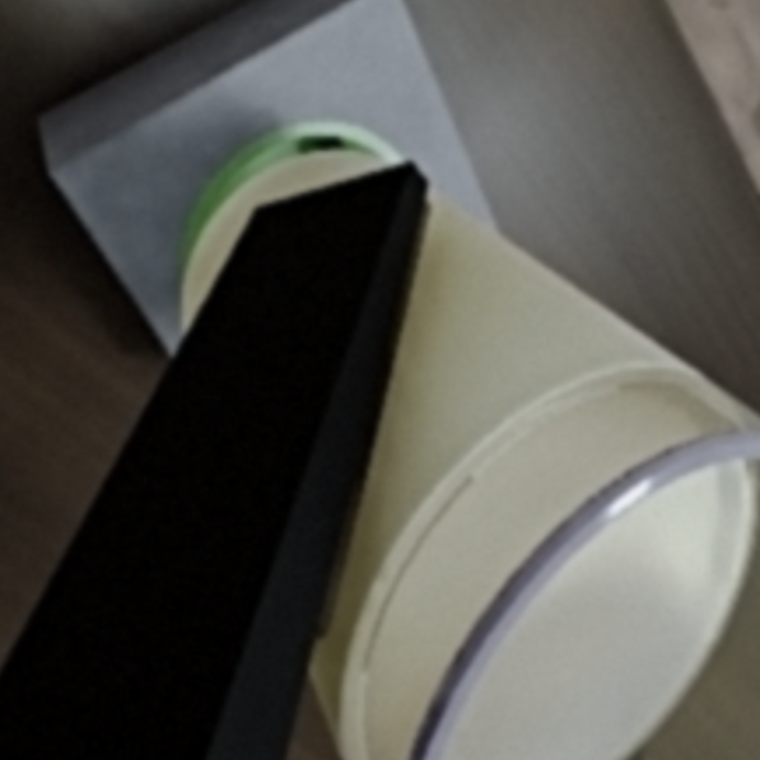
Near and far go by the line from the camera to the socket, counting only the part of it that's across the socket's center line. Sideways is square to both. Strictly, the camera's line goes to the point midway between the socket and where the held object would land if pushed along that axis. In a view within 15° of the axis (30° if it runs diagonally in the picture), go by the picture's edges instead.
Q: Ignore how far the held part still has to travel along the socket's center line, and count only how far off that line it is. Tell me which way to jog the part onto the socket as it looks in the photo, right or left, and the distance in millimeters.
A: Right, 3.2 millimeters
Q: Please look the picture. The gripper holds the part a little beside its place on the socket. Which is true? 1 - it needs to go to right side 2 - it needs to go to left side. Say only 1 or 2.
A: 1
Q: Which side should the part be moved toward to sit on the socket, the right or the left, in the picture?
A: right
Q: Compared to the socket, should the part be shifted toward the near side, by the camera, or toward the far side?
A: Toward the far side, 12.9 mm.
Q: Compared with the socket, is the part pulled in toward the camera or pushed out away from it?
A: Pulled in
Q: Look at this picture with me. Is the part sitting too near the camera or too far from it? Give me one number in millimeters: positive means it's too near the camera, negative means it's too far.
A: +12.9 mm
